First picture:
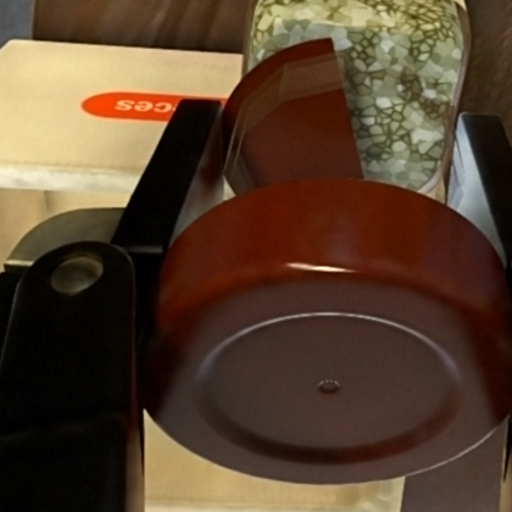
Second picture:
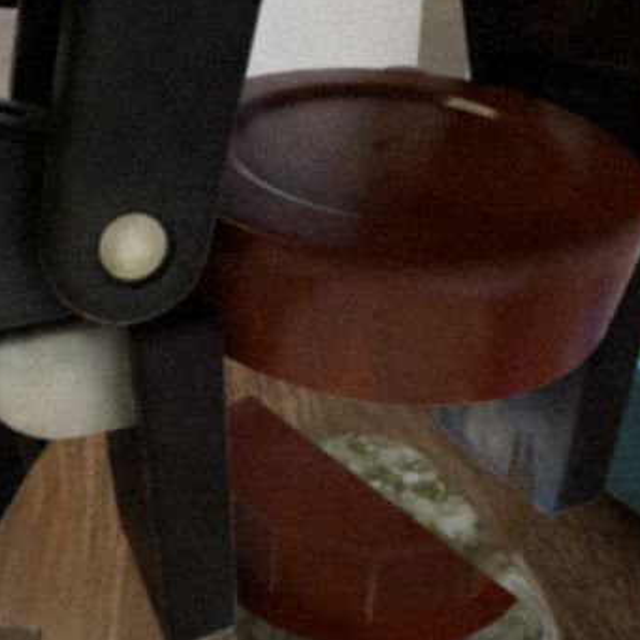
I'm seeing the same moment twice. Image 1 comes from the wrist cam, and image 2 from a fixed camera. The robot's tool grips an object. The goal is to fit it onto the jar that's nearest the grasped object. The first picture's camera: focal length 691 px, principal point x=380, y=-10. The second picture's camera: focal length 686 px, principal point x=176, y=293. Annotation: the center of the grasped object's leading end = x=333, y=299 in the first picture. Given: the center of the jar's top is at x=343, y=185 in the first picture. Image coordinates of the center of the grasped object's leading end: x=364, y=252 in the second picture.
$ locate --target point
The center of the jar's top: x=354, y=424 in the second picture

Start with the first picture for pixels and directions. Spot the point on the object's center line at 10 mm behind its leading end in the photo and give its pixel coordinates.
x=330, y=376
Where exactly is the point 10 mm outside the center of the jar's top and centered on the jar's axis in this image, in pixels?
x=340, y=231
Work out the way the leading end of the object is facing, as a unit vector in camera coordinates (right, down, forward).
[-0.02, -0.51, 0.86]
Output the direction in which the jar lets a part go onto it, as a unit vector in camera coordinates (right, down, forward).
[-0.01, -0.41, 0.91]
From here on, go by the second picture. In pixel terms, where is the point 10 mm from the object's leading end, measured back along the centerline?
x=381, y=161
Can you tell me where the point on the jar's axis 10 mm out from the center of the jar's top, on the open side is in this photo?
x=360, y=353
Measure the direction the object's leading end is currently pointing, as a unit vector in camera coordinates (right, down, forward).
[0.00, 0.82, 0.58]
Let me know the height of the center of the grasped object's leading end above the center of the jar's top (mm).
22 mm
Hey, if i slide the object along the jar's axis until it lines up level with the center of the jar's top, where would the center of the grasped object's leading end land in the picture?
x=349, y=423
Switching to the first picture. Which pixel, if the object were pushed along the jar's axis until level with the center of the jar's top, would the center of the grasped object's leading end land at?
x=340, y=184
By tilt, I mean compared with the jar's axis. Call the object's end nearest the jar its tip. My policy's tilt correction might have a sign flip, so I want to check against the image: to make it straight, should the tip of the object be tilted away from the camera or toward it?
The tip should be tilted away from the camera.
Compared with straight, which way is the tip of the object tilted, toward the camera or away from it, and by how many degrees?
Toward the camera, 7°
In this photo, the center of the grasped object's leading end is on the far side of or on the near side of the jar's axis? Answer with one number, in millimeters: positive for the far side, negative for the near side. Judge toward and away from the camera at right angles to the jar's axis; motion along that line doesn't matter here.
0
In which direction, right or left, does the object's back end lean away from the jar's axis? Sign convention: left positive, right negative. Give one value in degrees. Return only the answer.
-1
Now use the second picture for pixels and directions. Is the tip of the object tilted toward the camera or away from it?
away
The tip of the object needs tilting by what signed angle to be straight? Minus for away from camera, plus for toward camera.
+5°
